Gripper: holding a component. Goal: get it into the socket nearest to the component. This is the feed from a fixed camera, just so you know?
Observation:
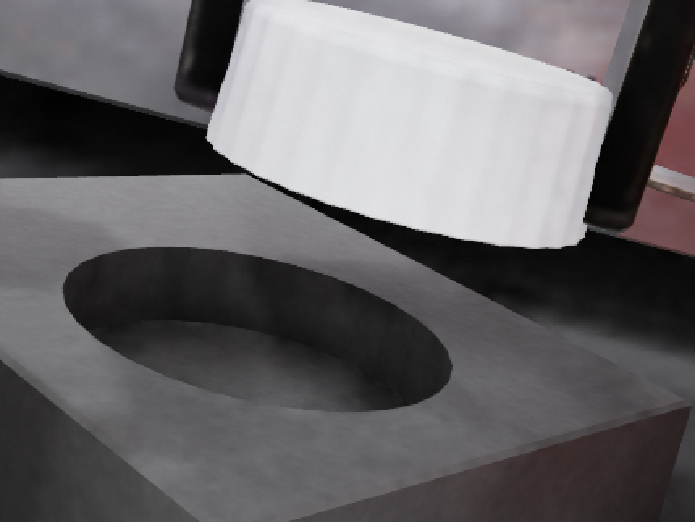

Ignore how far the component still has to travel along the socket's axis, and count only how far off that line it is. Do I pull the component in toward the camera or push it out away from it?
Pull it in toward the camera, 3.4 mm.
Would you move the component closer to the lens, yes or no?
Yes
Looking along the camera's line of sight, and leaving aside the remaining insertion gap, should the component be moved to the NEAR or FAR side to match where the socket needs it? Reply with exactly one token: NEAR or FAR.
NEAR
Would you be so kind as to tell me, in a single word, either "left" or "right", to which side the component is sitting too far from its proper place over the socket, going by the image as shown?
right
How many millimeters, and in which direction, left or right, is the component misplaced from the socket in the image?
13.0 mm, right
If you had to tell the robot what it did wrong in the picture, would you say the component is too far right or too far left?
I'd say it's too far right.
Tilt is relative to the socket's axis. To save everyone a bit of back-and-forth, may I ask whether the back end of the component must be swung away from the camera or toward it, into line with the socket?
Toward
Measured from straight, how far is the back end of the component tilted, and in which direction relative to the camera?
2.9°, away from the camera
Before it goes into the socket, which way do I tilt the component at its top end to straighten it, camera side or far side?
Camera side
